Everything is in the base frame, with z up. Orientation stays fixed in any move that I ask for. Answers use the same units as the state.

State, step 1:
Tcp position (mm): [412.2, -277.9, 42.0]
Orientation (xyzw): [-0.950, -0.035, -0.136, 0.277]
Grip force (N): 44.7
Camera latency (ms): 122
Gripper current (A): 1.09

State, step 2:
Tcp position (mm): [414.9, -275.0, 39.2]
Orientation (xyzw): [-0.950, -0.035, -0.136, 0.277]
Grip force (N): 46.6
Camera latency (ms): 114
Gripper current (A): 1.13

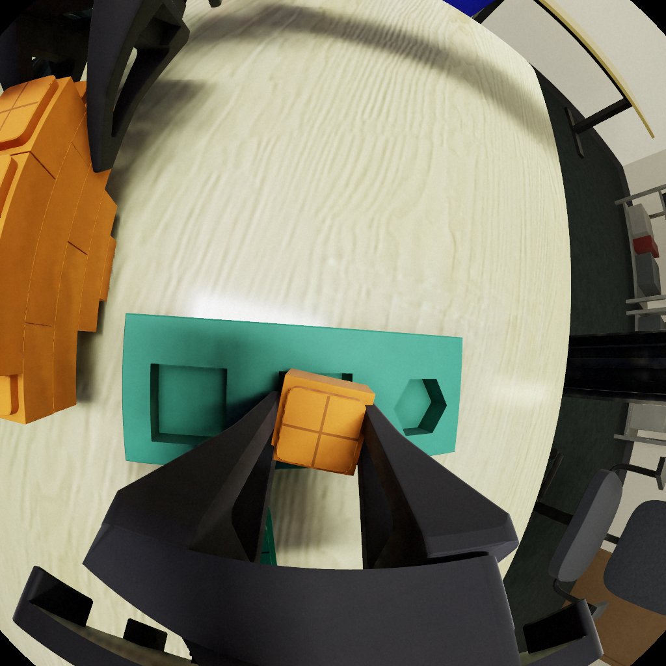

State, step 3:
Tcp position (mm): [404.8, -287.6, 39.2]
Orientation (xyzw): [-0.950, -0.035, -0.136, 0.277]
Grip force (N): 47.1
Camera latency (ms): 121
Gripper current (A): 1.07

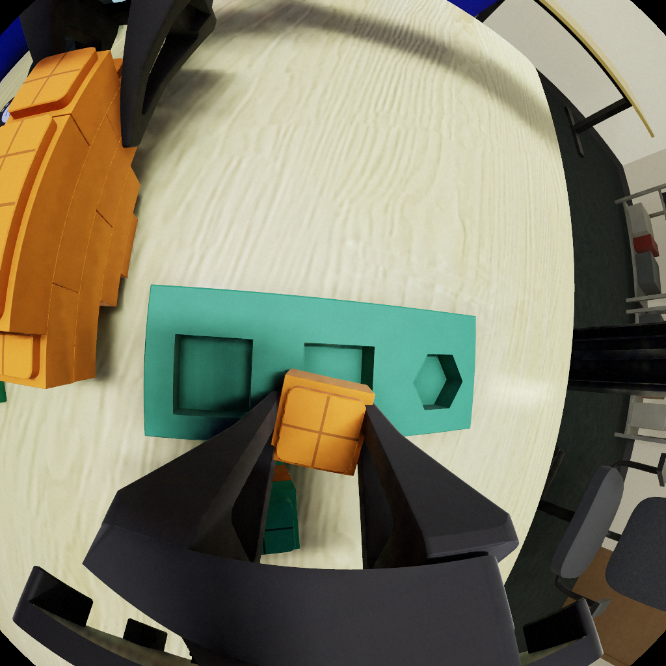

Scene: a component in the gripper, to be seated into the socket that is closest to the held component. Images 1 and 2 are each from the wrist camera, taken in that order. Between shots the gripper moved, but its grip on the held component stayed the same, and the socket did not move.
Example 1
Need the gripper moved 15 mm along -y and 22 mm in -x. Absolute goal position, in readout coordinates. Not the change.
[382.8, -302.6, 39.2]
